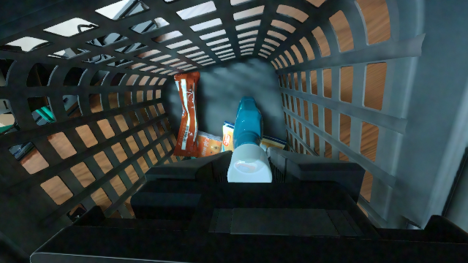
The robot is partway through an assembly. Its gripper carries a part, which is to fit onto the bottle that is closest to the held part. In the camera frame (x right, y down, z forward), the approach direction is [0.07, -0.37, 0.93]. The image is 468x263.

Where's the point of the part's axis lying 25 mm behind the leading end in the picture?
(249, 177)
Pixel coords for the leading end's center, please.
(249, 159)
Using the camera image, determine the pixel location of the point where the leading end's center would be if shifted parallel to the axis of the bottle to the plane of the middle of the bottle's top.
(248, 148)
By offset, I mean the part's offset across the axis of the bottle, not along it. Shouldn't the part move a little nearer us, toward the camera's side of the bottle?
No
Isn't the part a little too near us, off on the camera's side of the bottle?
Yes
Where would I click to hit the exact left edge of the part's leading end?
(230, 160)
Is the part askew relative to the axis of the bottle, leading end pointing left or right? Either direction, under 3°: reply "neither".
neither
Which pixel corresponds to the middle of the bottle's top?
(248, 153)
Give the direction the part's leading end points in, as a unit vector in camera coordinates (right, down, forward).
[0.08, -0.37, 0.93]
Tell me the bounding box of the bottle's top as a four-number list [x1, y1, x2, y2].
[236, 142, 261, 163]
